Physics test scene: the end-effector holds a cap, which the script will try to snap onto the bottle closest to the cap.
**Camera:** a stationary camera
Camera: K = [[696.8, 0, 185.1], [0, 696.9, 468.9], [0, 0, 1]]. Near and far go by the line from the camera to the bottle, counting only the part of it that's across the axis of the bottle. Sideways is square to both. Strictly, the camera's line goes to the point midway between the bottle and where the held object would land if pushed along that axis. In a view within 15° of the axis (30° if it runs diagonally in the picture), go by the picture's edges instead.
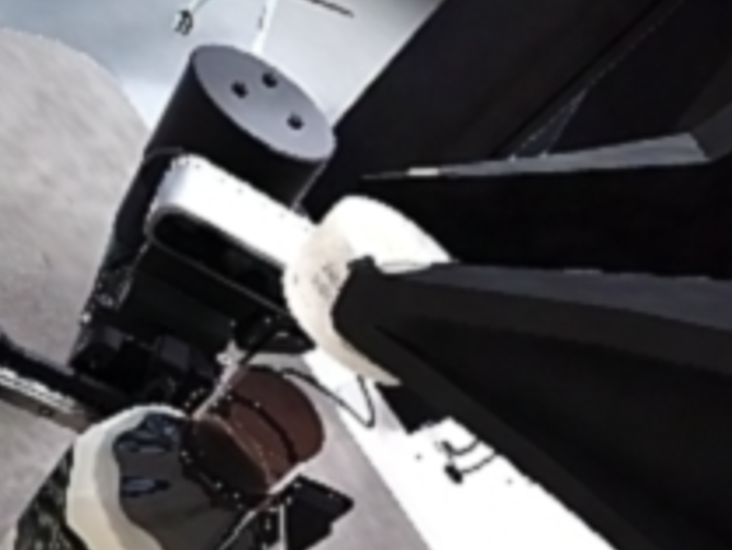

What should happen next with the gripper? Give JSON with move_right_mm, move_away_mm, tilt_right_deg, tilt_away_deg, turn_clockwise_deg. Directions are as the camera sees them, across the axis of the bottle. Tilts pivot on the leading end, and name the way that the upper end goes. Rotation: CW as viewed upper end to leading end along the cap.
{"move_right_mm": 2.3, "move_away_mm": -0.9, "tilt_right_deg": 1, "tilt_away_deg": -1, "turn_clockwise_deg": 0}
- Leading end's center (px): x=350, y=319
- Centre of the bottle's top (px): x=277, y=411
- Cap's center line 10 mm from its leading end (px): x=388, y=279
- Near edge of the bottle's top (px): x=251, y=438
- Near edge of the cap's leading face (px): x=320, y=349
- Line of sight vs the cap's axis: 64°
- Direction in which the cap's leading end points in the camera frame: [-0.48, 0.54, 0.69]
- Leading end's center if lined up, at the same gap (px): x=358, y=330
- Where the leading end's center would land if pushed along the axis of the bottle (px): x=271, y=401
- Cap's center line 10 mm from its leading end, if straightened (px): x=388, y=280
